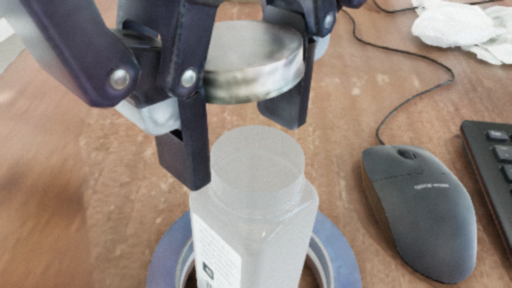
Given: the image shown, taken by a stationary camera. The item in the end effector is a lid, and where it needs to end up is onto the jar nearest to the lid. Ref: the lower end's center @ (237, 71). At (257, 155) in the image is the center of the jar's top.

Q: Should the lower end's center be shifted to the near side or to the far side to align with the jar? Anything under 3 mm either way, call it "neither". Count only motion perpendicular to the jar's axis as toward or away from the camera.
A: Near side

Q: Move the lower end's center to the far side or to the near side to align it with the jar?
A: Near side

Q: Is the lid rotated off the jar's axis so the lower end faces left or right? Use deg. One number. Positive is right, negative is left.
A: +7

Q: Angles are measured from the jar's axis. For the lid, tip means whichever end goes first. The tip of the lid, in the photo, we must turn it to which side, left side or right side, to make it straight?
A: left

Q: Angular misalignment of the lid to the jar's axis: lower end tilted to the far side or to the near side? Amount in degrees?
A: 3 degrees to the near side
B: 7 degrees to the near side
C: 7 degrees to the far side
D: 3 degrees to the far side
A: B

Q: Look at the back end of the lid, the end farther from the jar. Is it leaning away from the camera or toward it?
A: Away

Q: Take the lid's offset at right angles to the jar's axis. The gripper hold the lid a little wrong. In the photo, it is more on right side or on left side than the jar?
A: Left side
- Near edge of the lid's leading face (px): (232, 105)
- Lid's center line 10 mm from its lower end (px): (234, 43)
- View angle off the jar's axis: 46 degrees
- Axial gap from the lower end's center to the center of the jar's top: 32.2 mm
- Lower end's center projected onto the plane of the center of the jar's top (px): (235, 142)
